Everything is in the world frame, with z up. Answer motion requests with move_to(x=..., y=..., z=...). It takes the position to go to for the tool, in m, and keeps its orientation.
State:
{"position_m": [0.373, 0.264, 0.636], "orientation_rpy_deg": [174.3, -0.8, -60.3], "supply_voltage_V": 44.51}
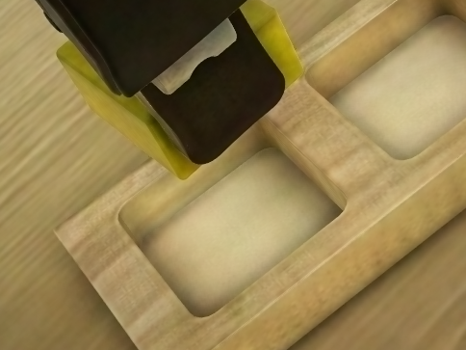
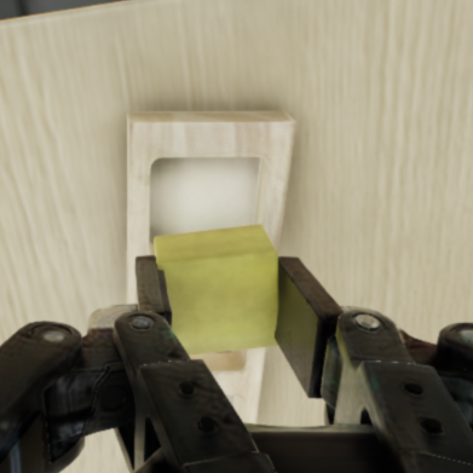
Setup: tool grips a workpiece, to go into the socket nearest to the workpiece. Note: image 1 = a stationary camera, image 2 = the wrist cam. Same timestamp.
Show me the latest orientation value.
[174.3, -0.8, -60.3]

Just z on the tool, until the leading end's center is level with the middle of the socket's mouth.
move_to(x=0.373, y=0.264, z=0.602)
